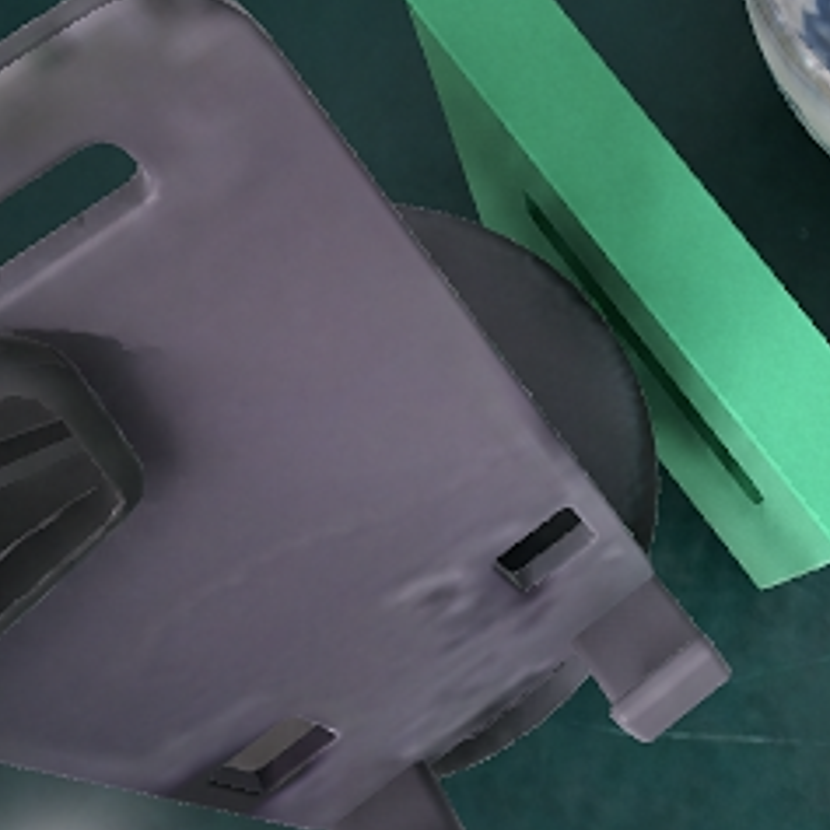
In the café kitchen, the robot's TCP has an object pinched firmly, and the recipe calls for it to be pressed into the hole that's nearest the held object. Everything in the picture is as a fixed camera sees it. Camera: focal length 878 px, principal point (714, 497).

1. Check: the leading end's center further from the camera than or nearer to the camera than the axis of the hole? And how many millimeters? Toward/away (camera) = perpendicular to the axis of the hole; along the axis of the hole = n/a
Can't tell exactly from this view: somewhere between 14.0 mm nearer and 2.0 mm nearer. I'd look again from closer, or from another side.
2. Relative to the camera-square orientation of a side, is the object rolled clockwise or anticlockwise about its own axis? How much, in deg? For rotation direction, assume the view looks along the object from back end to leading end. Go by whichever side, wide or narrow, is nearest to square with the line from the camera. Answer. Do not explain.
Anticlockwise, 16°
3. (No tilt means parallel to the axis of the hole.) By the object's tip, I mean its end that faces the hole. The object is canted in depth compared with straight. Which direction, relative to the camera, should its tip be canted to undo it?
Away from the camera
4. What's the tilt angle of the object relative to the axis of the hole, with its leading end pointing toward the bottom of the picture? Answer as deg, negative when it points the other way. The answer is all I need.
-2
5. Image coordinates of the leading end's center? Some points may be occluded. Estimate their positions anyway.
(601, 317)
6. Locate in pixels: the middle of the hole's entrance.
(641, 349)
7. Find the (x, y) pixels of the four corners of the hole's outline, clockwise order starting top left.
(521, 185), (765, 498), (756, 507), (528, 215)
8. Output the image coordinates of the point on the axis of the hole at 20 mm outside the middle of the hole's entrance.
(538, 421)
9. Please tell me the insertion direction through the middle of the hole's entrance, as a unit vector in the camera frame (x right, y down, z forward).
[0.79, -0.59, 0.18]
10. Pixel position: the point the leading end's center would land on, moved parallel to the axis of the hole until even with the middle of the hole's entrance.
(618, 305)
